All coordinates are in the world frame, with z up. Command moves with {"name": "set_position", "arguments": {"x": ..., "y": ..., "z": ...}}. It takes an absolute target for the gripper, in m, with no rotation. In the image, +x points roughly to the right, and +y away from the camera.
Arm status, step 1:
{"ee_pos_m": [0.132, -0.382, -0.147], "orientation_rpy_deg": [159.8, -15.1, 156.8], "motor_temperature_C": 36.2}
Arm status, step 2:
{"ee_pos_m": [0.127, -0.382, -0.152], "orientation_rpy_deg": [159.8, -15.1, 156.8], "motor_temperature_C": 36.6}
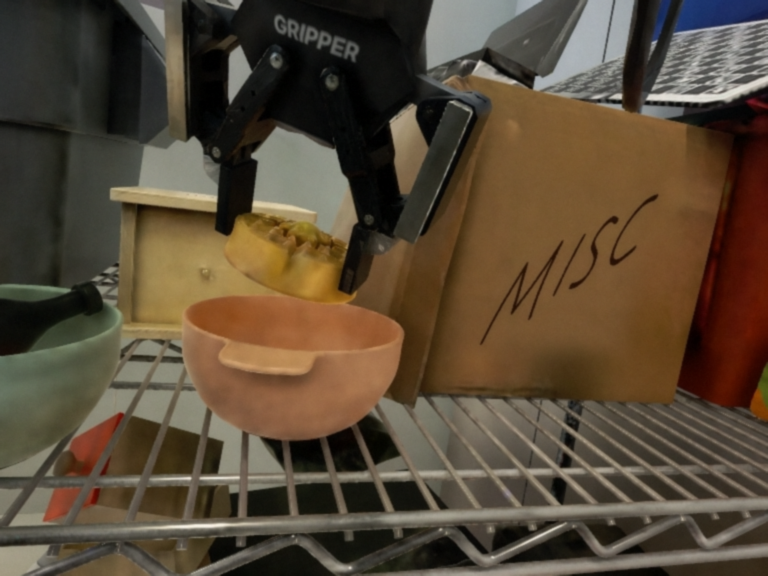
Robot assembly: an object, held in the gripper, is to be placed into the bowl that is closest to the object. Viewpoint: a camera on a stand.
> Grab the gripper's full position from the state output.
[0.127, -0.382, -0.152]
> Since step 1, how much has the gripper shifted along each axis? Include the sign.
[-0.005, 0.000, -0.005]
